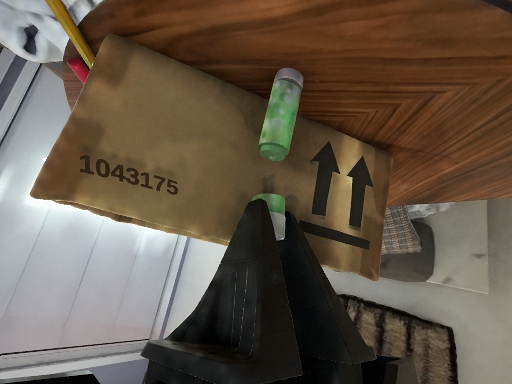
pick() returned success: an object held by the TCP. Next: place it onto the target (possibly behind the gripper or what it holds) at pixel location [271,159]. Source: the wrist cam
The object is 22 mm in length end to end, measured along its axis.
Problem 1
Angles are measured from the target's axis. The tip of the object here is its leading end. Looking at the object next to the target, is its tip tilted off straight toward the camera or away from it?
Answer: Its tip is tilted off away from the camera.
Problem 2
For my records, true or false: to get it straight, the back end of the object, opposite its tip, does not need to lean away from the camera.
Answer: False
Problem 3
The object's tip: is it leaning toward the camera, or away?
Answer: away
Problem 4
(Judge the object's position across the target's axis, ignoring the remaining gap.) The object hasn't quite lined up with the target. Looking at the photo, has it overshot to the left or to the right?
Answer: It has overshot to the right.
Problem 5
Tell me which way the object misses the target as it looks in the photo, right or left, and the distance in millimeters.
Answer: Right, 3.5 millimeters
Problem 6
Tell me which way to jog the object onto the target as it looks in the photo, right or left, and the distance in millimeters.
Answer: Left, 3.5 millimeters
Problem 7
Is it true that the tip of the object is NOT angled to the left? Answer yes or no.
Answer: no
